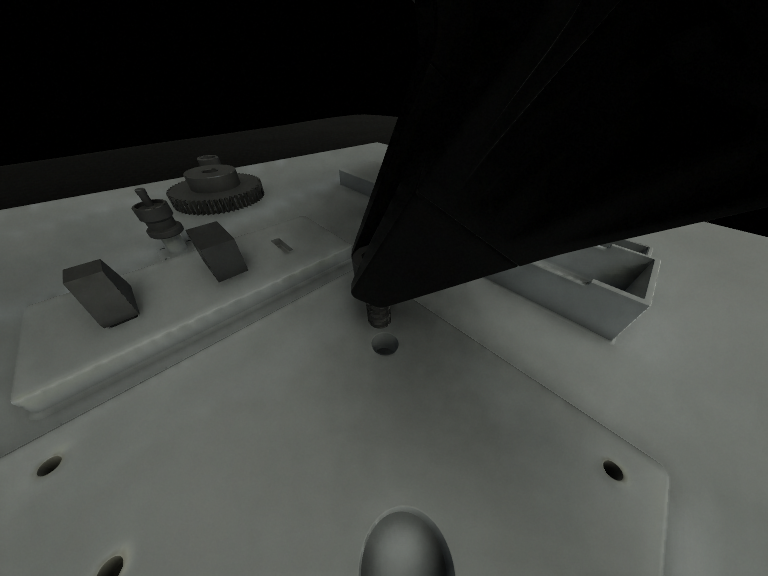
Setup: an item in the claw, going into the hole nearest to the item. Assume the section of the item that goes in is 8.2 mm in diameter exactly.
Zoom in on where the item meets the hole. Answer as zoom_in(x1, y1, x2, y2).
zoom_in(340, 280, 440, 380)
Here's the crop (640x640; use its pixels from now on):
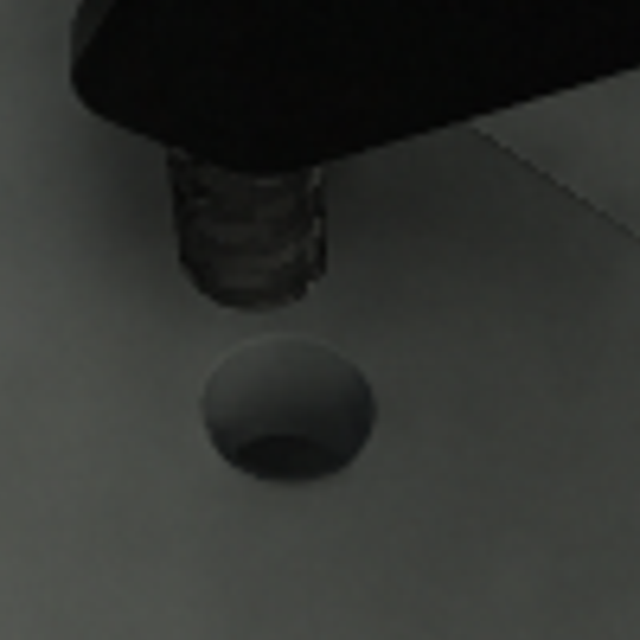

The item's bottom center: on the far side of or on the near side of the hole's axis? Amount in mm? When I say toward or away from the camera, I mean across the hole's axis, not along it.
9.5 mm to the far side

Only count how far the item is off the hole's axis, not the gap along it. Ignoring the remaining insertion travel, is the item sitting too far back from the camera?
Yes.

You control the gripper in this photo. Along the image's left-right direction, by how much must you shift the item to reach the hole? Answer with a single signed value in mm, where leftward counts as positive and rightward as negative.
-2.1 mm

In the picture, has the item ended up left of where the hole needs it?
Yes
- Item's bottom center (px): [253, 257]
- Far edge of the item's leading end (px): [255, 203]
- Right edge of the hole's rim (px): [373, 406]
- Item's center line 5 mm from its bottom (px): [248, 197]
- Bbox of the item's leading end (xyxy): [180, 203, 326, 315]
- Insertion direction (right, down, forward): [-0.02, 0.74, 0.67]
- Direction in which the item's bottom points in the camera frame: [0.04, 0.75, 0.66]

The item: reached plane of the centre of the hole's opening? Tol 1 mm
Yes
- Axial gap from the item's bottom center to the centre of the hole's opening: 0.5 mm
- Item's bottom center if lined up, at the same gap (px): [287, 398]
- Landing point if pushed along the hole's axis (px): [253, 263]
